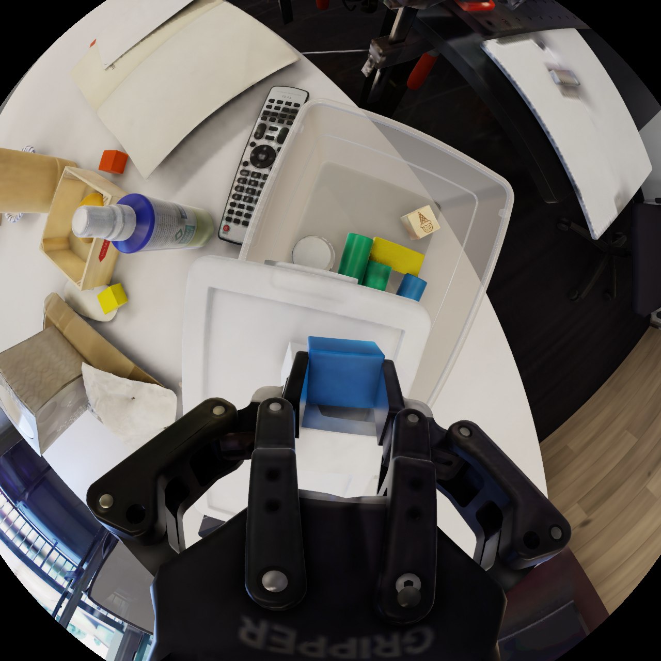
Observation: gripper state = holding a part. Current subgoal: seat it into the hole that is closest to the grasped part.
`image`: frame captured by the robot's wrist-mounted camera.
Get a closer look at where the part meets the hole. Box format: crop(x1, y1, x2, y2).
crop(250, 290, 410, 450)
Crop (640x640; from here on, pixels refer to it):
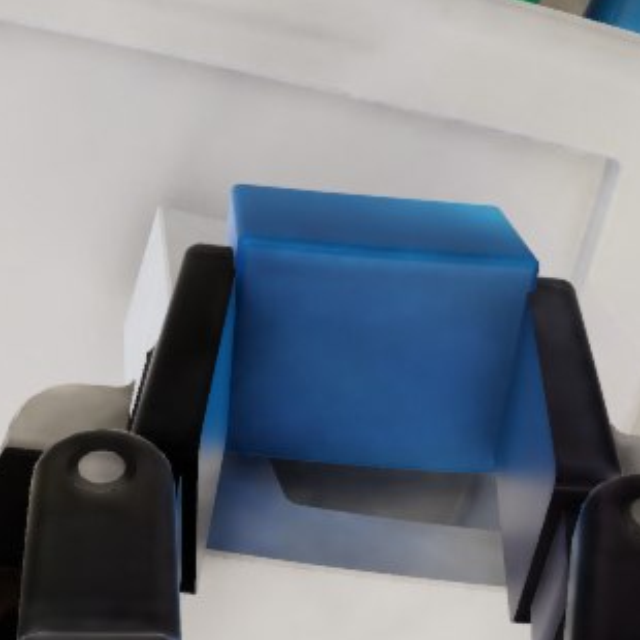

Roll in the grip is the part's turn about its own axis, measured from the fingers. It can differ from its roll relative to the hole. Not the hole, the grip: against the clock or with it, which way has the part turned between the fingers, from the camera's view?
against

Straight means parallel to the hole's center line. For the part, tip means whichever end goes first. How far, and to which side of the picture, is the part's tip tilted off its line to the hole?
11° to the right

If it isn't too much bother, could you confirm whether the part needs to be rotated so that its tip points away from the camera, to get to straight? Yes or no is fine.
No

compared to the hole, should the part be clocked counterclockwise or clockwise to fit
counterclockwise

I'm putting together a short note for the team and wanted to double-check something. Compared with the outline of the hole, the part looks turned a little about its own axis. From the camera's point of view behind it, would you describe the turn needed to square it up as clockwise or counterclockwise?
Counterclockwise

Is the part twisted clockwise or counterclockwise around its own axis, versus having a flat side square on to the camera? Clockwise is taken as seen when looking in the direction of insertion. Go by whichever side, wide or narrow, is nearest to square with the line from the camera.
counterclockwise

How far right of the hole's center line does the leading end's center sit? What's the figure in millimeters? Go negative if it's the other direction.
-8.0
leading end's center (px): x=350, y=431
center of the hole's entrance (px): x=397, y=479
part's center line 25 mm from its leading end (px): x=374, y=256
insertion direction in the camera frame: [-0.31, 0.91, 0.27]
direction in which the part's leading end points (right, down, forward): [-0.10, 0.94, 0.34]
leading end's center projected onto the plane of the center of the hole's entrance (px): x=338, y=461
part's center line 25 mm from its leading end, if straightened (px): x=416, y=259
